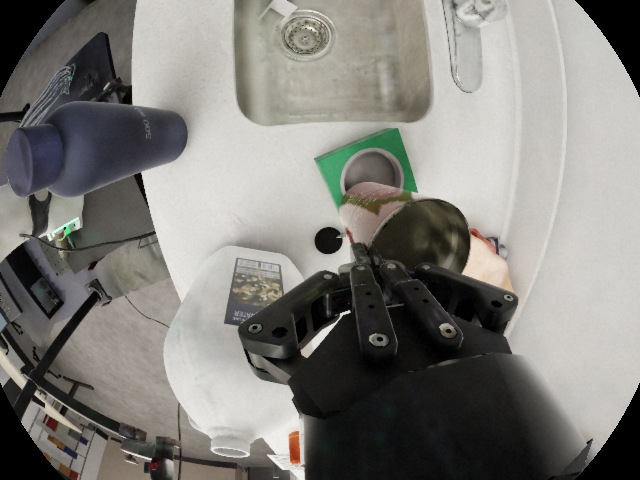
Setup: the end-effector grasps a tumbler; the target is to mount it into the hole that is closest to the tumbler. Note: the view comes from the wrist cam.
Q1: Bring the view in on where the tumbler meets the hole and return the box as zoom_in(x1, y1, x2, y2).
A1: zoom_in(240, 120, 440, 320)
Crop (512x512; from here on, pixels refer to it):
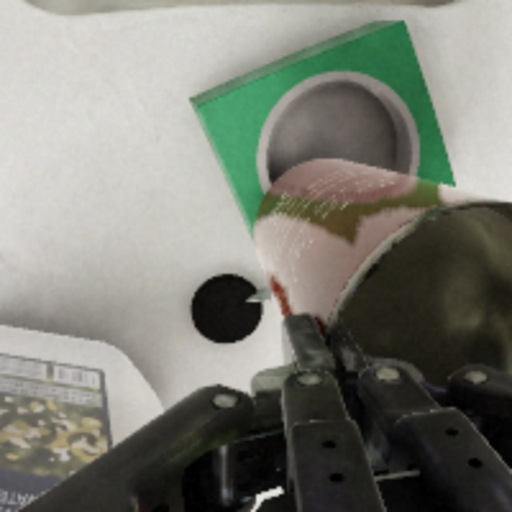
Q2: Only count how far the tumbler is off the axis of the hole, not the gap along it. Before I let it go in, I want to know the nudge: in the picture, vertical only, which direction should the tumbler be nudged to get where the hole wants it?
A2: Up
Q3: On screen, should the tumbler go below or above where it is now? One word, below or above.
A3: above
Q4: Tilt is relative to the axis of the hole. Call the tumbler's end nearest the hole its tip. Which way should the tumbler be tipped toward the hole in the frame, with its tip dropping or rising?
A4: rising
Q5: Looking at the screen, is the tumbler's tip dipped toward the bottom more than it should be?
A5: Yes
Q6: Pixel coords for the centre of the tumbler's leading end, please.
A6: [324, 229]
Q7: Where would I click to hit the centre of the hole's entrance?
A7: [342, 157]
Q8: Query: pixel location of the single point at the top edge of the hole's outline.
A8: [345, 80]
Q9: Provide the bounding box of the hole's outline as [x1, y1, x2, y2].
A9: [267, 80, 411, 231]
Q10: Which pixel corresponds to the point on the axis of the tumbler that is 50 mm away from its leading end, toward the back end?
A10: [360, 260]
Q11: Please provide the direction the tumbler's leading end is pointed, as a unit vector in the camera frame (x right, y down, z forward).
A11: [-0.11, -0.36, 0.93]
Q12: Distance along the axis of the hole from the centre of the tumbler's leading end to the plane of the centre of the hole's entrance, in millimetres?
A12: Hard to tell at this size: about 0 to 8 mm. A closer look would help.
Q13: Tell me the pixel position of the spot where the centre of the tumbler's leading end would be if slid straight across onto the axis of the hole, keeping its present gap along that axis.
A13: [344, 158]
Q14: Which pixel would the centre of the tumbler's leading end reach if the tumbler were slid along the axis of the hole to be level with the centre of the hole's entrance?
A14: [322, 227]
